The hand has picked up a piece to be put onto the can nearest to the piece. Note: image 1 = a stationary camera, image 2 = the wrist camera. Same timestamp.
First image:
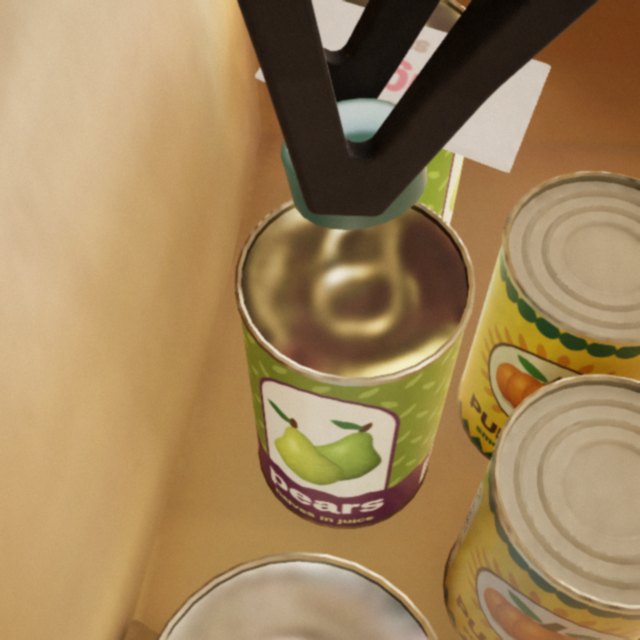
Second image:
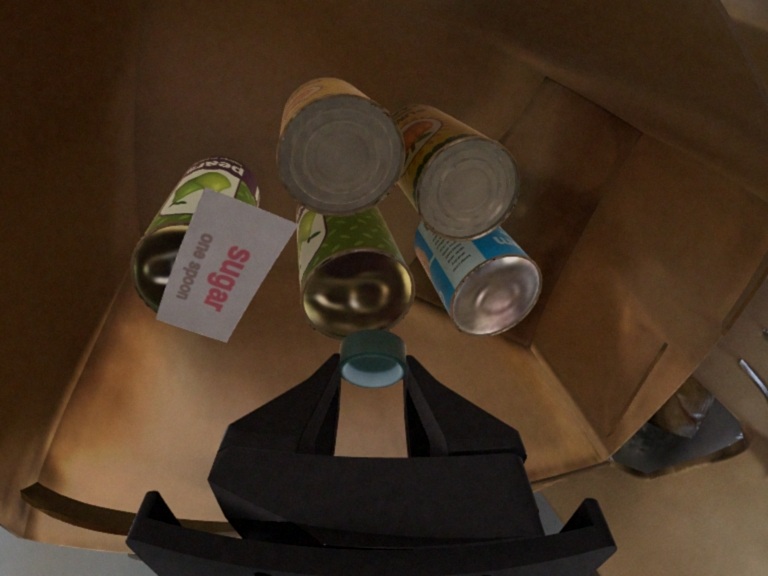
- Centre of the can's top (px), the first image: (354, 280)
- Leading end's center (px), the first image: (359, 183)
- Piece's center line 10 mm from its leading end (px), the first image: (351, 144)
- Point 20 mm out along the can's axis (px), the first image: (357, 228)
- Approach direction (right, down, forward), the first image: [0.00, 0.53, 0.85]
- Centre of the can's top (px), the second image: (358, 297)
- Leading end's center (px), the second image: (373, 349)
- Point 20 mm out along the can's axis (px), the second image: (365, 324)
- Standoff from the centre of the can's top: 35.3 mm
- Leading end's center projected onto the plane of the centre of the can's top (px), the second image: (359, 298)
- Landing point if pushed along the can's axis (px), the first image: (353, 282)
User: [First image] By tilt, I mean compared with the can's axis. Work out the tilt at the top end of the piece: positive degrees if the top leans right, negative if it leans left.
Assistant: -12°
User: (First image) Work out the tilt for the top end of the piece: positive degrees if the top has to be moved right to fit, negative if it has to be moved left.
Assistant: +12°
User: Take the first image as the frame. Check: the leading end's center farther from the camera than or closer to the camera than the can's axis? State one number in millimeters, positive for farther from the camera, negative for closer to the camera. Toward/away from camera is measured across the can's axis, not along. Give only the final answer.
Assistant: -0.4
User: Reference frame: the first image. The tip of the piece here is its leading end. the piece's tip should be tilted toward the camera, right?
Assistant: no
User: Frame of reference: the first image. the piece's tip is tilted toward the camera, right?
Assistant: yes
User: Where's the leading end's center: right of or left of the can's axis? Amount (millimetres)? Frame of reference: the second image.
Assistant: Right, 0.2 mm
